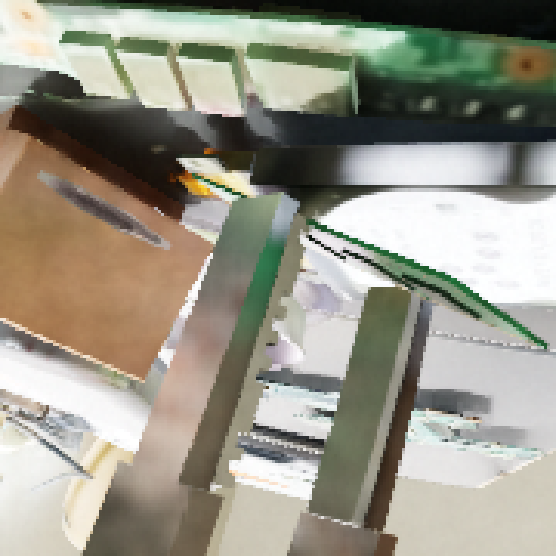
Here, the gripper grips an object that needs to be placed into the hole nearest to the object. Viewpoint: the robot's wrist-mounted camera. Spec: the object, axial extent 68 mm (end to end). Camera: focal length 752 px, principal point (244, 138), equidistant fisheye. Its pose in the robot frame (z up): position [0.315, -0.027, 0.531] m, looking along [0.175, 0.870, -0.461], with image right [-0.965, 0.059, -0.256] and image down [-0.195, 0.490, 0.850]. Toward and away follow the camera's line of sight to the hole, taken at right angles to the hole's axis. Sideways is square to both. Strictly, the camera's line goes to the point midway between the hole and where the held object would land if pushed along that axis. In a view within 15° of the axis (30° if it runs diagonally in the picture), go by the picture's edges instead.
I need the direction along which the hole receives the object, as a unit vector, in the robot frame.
[0.69, 0.65, -0.32]

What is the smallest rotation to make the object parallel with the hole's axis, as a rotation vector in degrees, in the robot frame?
[3, -2, 1]

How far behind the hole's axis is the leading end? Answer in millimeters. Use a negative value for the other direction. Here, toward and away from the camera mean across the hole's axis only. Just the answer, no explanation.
16.3

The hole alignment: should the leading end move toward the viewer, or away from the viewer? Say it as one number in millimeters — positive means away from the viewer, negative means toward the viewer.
-16.3

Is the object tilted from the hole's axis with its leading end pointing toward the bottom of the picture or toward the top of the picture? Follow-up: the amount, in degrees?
4° up

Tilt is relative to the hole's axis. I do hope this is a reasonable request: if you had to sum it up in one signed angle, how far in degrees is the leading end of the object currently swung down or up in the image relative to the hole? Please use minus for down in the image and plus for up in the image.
+4°

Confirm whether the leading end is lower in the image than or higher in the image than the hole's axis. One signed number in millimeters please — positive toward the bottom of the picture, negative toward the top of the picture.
-11.2

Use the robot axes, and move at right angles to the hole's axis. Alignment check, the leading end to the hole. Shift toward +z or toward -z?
+z

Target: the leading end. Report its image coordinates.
(245, 208)

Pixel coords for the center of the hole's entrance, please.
(107, 212)

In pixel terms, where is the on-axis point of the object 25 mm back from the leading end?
(319, 239)

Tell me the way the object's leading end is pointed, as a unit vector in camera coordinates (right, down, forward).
[-0.53, -0.15, 0.84]

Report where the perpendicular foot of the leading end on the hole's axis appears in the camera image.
(160, 237)

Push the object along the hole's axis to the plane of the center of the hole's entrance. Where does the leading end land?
(182, 189)
